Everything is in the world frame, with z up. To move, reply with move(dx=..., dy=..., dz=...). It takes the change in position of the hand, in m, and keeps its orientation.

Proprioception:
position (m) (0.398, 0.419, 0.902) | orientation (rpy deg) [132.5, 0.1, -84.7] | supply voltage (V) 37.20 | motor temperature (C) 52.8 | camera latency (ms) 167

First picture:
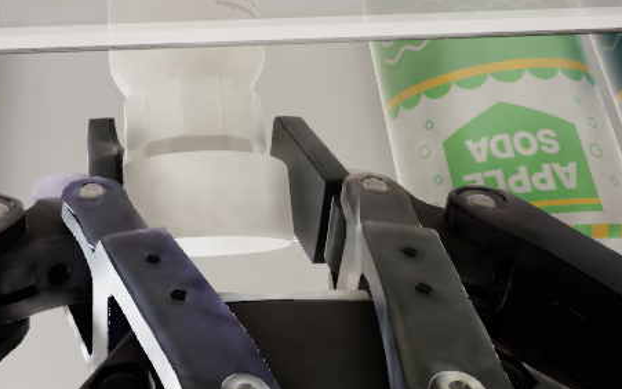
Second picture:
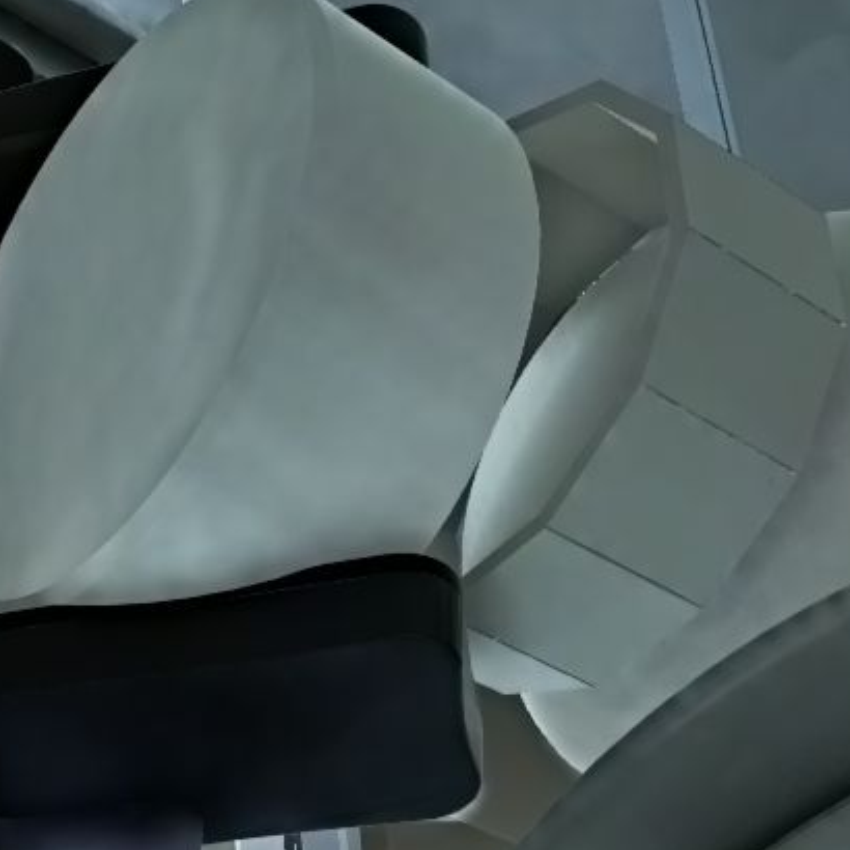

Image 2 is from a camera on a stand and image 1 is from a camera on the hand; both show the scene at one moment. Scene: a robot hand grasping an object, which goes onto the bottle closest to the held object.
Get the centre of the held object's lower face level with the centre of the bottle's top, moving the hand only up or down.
move(dx=0.000, dy=0.000, dz=-0.007)

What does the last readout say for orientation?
[132.5, 0.1, -84.7]
